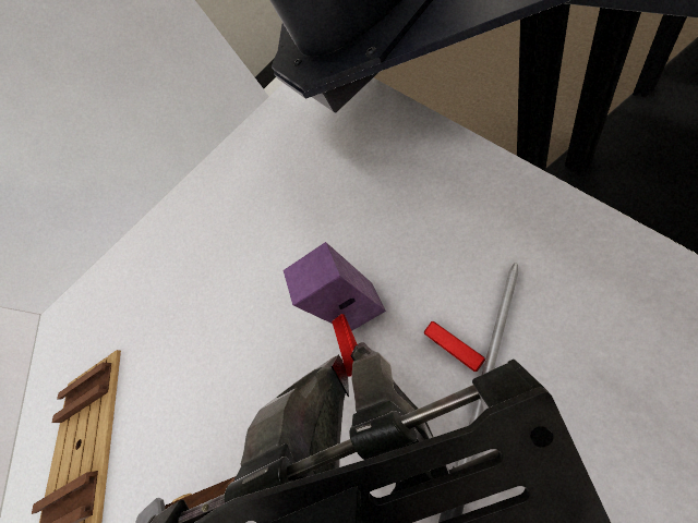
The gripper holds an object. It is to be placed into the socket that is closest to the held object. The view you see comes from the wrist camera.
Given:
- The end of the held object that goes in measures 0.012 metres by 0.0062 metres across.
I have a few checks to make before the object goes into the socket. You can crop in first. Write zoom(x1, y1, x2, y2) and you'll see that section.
zoom(290, 270, 400, 380)
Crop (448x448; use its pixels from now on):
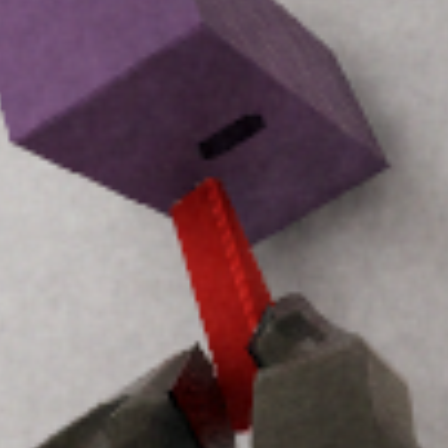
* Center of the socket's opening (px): (230, 136)
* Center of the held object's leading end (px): (193, 191)
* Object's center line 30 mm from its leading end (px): (250, 348)
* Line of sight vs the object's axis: 65°
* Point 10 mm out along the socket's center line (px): (250, 185)
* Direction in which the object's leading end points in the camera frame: [-0.33, -0.76, 0.56]
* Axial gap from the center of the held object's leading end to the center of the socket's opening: 3.1 mm
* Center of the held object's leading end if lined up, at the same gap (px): (236, 151)
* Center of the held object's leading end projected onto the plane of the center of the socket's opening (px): (188, 176)
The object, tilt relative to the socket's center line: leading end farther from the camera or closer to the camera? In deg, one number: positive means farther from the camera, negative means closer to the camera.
0
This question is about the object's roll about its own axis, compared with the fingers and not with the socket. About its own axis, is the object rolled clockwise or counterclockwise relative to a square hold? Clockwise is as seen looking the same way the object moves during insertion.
Counterclockwise
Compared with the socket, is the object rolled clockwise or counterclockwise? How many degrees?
Unclear from this view: probably between 1° counterclockwise and 32° counterclockwise. A closer look or another angle would help.
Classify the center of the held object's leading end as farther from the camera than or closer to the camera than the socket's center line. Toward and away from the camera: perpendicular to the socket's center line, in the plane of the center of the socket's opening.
Farther
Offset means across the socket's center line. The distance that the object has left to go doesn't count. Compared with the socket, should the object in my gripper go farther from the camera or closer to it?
It should go closer to the camera.
